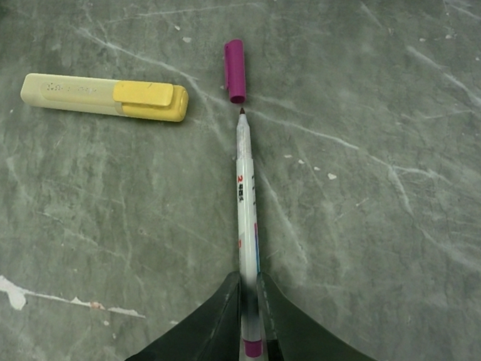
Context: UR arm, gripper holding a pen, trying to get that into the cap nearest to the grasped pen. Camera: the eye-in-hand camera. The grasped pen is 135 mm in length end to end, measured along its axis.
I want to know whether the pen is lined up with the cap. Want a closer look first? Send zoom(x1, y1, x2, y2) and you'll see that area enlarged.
zoom(200, 60, 300, 160)
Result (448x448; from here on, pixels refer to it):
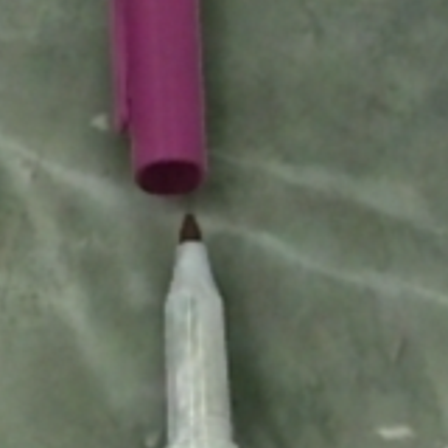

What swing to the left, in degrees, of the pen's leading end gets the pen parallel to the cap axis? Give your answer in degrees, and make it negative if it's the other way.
1
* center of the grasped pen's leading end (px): [189, 213]
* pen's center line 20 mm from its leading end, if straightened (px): [197, 348]
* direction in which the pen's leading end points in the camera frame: [-0.04, -0.98, 0.22]
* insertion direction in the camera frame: [-0.06, -0.99, 0.16]
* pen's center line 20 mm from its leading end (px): [195, 345]
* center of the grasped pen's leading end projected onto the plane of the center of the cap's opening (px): [186, 160]
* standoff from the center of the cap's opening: 8.2 mm
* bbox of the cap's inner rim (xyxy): [139, 160, 201, 195]
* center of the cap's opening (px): [170, 178]
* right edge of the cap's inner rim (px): [201, 176]
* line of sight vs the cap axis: 60°

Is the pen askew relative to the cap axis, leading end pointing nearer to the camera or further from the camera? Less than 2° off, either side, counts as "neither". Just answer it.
further

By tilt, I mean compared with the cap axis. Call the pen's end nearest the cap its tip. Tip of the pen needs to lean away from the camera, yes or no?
No

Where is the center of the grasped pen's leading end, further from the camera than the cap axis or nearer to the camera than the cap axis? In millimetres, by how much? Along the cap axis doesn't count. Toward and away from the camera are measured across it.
4.5 mm nearer

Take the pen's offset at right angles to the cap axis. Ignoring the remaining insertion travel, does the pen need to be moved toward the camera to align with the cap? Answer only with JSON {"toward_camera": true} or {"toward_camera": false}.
{"toward_camera": false}
